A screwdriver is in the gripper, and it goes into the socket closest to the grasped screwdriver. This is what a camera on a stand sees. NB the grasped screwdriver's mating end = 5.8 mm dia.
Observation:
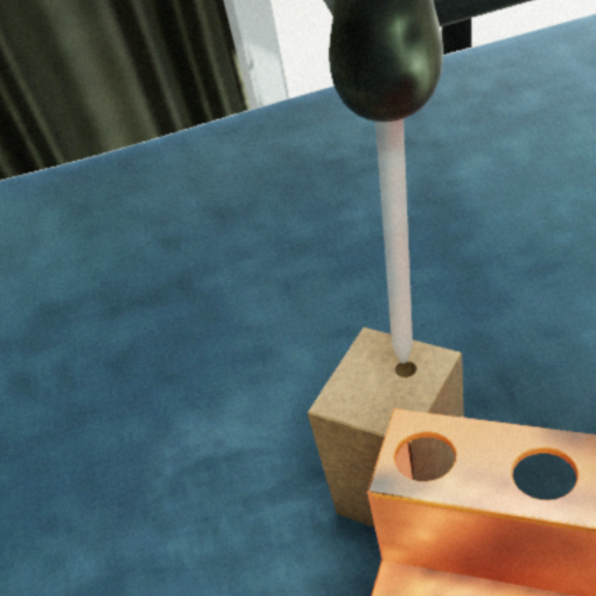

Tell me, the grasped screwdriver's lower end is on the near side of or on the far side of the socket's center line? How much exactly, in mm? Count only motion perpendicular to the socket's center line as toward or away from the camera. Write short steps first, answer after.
Bottom at (403,359), socket at (405,369)
Gap along the axis ≈ 4.0 mm
Pushed straight in, it lands at (404,369)
Its miss has a component of 0.2 px to the far side
Scale that way ≈ 2.56 px/mm
Offset = 0.2 / 2.56 = 0.1 mm
So: Far side, 0.1 mm
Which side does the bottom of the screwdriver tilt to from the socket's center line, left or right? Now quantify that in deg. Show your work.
Bottom at (403,359)
50 mm back along its center line: (395,218)
If it were straight, that would be at (385,210)
The difference has a component of 8.6 px right
At about 4.36 px/mm, that's 8.6 / 4.36 = 2.0 mm
Its rear end leans asin(2.0 / 50) = 2° that way, so its bottom points left
So: Left, 2°
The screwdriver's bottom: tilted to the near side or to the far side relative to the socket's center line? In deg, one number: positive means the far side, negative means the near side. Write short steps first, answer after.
If it were straight, the screwdriver would be seen about 44° from end-on
It's seen about 40° from end-on
Its rear end leans 44 - 40 = 4° to the near side, so its bottom points to the far side
So: 4
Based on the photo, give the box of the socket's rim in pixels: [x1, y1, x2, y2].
[394, 361, 416, 377]
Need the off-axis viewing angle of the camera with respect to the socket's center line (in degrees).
43°
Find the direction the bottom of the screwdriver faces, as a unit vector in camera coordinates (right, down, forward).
[0.10, 0.51, 0.85]
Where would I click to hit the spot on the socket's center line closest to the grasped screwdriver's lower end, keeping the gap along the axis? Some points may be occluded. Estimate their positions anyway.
(404,359)
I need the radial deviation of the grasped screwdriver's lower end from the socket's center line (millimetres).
0.4 mm
